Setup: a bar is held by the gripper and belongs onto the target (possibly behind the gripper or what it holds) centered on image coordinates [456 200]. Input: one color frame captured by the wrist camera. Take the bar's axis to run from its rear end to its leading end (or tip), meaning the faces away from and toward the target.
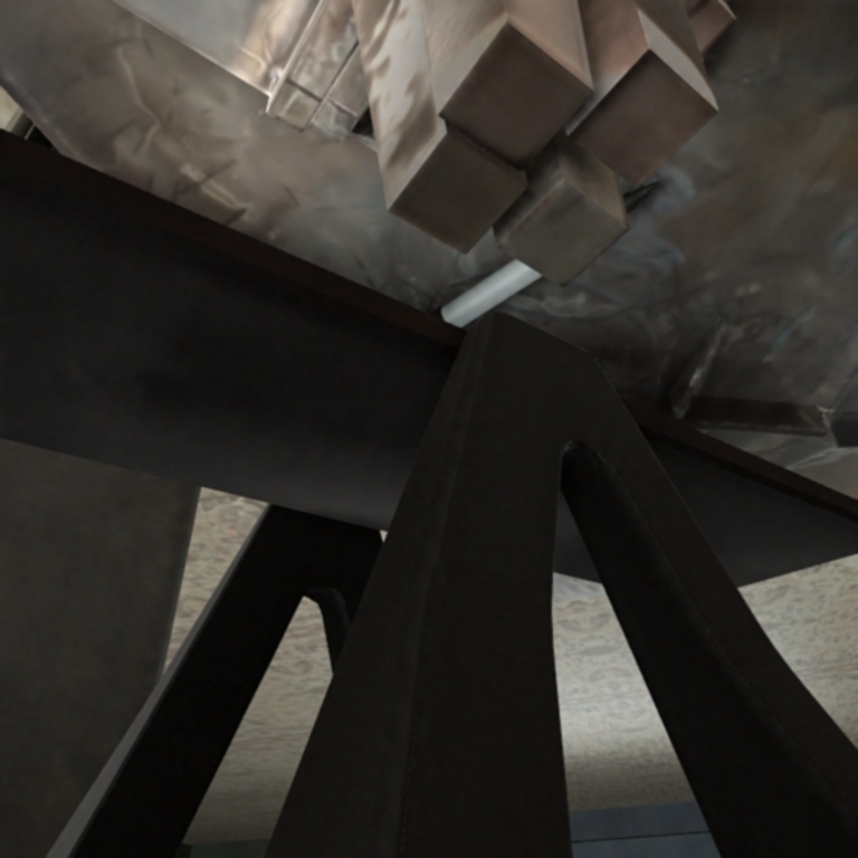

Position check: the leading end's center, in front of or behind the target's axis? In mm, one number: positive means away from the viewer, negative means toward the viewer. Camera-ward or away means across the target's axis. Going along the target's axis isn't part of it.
4.1
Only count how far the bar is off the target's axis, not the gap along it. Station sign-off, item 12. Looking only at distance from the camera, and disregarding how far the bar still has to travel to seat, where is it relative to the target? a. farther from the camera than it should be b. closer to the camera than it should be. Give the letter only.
a
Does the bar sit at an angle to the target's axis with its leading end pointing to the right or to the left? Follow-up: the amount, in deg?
1 deg right
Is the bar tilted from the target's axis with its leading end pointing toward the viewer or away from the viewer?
toward
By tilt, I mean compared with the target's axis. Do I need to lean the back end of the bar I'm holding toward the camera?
Yes.
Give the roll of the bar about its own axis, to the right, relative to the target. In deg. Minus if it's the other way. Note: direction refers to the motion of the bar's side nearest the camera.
-1
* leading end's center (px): [420, 438]
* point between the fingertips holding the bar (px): [411, 426]
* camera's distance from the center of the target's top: 11.7 cm
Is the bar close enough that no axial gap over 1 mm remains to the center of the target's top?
no
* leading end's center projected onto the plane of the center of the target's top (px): [415, 224]
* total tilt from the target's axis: 8 deg
